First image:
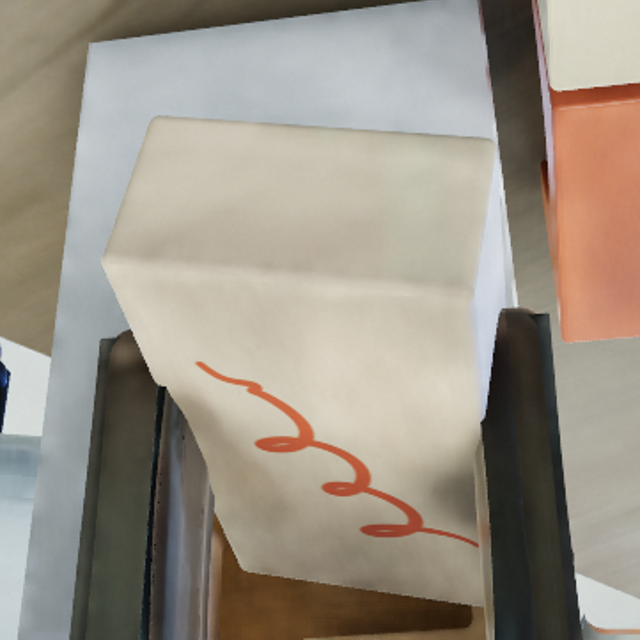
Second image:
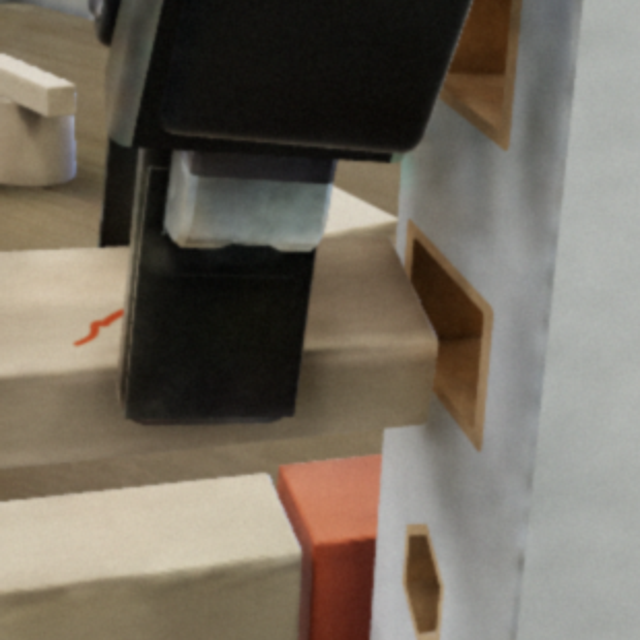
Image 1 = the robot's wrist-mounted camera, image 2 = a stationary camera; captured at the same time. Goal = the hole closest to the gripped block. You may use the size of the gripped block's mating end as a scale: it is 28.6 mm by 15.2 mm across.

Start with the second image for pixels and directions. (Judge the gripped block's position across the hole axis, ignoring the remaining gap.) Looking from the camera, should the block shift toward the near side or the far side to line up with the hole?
Near side
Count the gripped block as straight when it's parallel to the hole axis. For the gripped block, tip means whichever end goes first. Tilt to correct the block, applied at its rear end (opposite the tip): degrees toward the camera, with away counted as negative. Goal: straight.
2°
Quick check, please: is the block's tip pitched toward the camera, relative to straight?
Yes
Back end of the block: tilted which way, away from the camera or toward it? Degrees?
Away from the camera, 2°
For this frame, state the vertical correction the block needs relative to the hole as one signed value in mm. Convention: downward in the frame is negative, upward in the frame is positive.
-0.8 mm
